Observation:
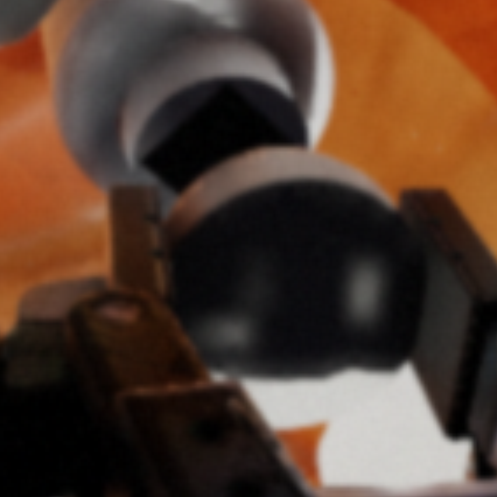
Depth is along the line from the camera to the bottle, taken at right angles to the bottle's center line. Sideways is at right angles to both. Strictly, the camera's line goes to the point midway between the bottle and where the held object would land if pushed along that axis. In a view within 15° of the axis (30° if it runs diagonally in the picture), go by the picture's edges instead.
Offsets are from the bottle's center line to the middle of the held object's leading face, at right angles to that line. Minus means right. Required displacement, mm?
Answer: 2 mm

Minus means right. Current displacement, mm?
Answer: -2 mm

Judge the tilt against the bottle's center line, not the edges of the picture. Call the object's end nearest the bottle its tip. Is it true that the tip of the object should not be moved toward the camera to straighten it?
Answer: No
